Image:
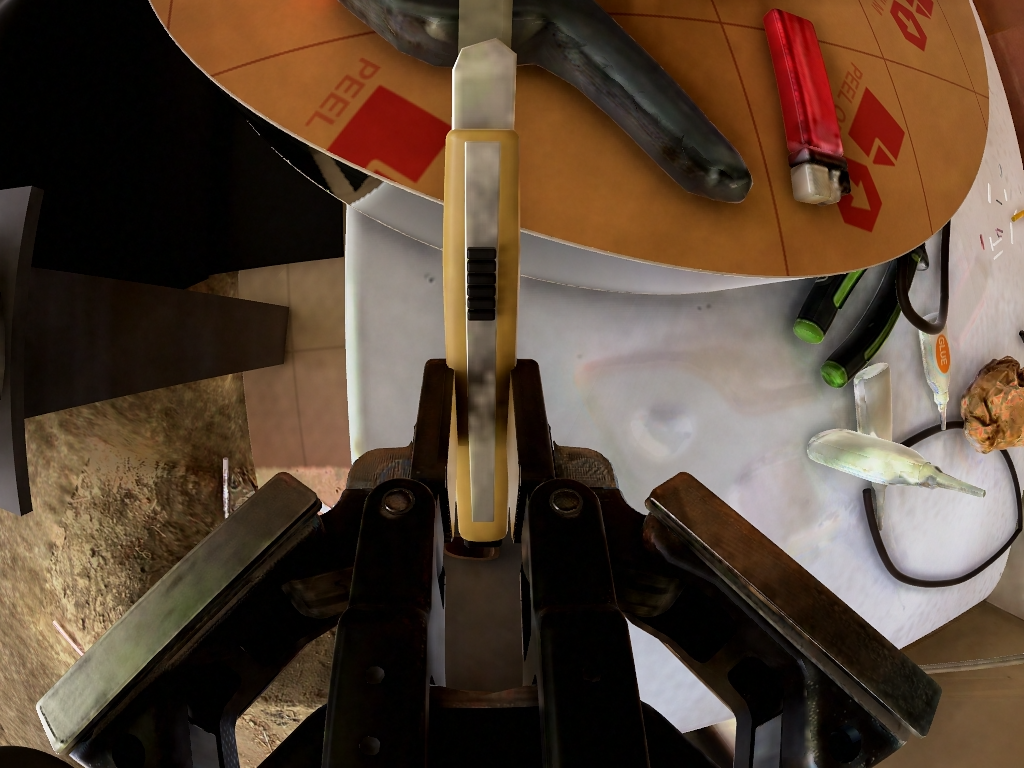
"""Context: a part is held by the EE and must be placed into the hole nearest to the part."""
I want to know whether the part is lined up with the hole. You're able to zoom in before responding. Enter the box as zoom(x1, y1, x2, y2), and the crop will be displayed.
zoom(380, 360, 630, 610)
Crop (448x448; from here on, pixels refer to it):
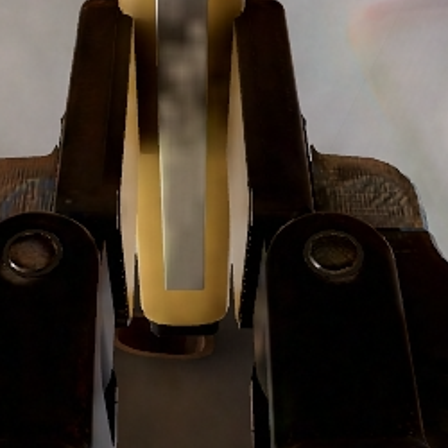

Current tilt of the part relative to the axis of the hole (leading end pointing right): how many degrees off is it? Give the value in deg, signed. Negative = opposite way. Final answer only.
+7

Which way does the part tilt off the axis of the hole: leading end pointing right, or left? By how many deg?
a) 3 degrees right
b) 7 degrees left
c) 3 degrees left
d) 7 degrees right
d

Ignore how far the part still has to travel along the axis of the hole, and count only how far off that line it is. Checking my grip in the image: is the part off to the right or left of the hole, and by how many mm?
Right, 4 mm

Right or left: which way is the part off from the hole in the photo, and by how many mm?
Right, 4 mm

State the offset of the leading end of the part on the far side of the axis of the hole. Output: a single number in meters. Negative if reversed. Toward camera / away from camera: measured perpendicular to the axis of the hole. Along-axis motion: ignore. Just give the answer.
0.000

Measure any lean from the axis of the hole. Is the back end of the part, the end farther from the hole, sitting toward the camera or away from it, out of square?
Toward the camera

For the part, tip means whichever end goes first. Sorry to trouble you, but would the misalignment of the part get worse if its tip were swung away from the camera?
Yes
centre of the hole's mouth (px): (160, 335)
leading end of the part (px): (185, 324)
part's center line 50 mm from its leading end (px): (182, 104)
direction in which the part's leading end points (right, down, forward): [-0.03, 0.82, 0.58]
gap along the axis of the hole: 0.004 m
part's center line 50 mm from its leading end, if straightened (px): (237, 67)
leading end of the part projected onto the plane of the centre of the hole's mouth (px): (182, 340)
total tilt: 16 degrees
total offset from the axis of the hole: 0.004 m
